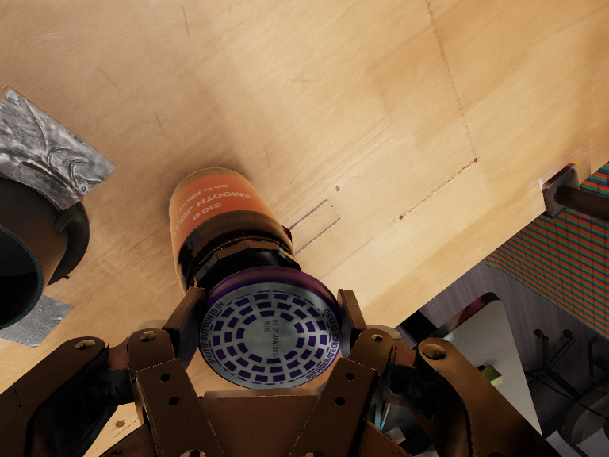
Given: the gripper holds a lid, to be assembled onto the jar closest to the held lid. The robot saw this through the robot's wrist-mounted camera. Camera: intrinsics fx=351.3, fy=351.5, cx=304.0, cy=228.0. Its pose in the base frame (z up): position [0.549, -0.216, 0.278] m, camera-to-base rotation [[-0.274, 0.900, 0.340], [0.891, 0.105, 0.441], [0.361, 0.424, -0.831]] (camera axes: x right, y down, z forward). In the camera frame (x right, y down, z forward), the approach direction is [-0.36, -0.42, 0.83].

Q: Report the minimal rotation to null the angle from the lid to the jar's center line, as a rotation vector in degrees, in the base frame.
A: [-18, -4, 0]
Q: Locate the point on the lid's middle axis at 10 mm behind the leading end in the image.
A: (270, 341)
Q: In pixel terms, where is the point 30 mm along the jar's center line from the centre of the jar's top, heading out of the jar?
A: (267, 336)
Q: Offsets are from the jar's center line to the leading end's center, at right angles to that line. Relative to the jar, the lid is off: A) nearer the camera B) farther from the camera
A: B
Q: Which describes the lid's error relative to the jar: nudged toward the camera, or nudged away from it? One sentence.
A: It's nudged away from the camera.
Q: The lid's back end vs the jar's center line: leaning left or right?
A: Left
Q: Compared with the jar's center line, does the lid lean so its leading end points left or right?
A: Right
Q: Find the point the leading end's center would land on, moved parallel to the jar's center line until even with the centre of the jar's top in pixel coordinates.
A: (258, 296)
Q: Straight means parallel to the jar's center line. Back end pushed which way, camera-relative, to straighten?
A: Away from the camera.
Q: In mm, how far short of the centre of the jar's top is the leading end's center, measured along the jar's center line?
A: 23.9 mm
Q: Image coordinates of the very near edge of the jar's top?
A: (232, 252)
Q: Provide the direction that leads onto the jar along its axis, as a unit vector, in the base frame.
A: [0.00, 0.00, -1.00]
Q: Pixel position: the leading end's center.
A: (271, 326)
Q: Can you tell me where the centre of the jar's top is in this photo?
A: (251, 297)
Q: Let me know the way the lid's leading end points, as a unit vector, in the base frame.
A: [-0.07, 0.30, -0.95]
